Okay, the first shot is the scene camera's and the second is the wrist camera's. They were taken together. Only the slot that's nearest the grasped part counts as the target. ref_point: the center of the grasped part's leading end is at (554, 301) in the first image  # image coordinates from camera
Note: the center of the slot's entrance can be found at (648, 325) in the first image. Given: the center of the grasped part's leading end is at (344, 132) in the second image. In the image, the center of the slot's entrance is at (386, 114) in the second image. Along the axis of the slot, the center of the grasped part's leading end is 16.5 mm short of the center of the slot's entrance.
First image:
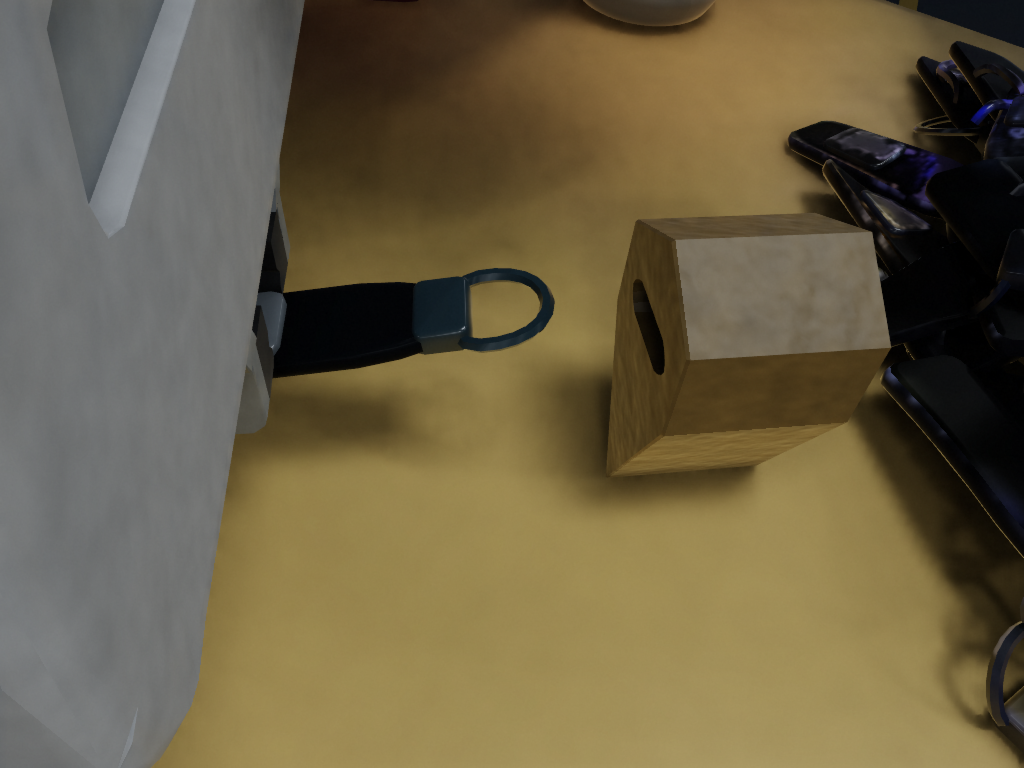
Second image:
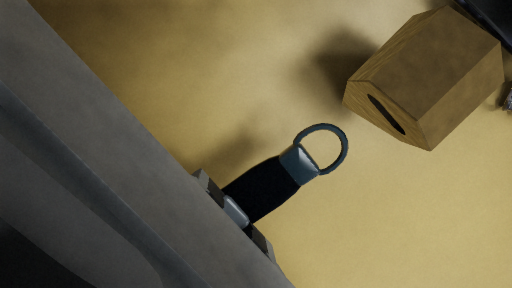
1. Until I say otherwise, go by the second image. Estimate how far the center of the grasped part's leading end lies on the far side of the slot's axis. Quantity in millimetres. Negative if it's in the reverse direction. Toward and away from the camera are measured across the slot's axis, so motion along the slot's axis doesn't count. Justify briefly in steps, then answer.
The second image: leading end at (344, 132), slot at (386, 114)
The first image: leading end at (554, 301), slot at (648, 325)
Let g be the gap along the axis, d the offset away from the second image's camera, and s the offset downward in the second image
s ≈ -6.2 mm
In the second image it looks 15.1 mm out along the axis: 0.97 g + 0.25 d + 0.01 s = 15.1
In the first image it looks -5.5 mm across the axis (down is positive): 0.91 d + 0.42 s = -5.5
Solving: g = 16.5 mm, d = -3.2 mm
So: -3.2

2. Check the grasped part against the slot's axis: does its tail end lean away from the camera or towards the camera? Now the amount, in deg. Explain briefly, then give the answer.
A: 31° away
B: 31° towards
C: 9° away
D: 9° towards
If it were straight, the grasped part would be seen about 82° from end-on
It's seen about 91° from end-on
Its tail end leans 91 - 82 = 9° away from the camera, so its leading end points towards the camera
So: C
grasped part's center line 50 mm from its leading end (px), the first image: (294, 332)
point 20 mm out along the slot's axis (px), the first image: (542, 331)
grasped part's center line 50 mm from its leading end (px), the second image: (242, 202)
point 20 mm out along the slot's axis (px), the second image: (348, 151)
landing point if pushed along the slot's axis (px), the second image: (375, 102)
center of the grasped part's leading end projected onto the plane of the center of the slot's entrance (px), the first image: (639, 296)

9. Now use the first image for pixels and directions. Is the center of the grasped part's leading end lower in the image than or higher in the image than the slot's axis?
higher
